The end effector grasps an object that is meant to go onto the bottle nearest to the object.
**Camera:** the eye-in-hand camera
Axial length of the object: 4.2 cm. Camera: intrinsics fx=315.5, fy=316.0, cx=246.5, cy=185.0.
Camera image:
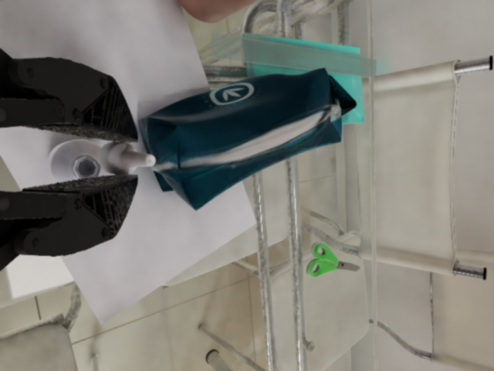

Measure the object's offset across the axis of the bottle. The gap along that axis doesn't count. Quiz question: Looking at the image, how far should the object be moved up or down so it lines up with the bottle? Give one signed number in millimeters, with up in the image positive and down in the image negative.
-6.9 mm
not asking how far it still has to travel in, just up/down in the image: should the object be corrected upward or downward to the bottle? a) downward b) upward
a
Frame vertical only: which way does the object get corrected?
Toward the bottom
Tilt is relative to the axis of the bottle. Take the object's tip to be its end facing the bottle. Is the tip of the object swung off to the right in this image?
No.
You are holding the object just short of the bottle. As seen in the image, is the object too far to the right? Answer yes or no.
Yes
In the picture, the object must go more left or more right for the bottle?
More left
